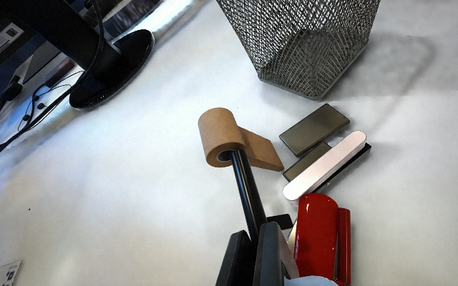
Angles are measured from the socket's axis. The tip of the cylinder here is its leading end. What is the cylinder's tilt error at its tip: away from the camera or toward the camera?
The tip is off by 3.6° toward the camera.

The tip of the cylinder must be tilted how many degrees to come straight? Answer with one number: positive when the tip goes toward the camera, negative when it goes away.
-3.6°

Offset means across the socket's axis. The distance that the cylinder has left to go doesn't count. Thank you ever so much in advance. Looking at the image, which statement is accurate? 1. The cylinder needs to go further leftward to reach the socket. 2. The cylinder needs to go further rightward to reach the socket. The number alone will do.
1

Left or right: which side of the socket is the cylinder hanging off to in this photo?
right

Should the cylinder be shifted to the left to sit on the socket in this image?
Yes

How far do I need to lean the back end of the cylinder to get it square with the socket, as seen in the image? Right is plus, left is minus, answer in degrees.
3.8°

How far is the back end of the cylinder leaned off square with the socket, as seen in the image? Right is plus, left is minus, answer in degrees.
-3.8°

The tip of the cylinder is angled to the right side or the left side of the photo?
It is angled to the right side.

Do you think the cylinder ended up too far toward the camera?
Yes

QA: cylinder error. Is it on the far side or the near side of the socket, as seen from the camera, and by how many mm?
Near side, 3.4 mm

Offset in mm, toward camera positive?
3.4 mm
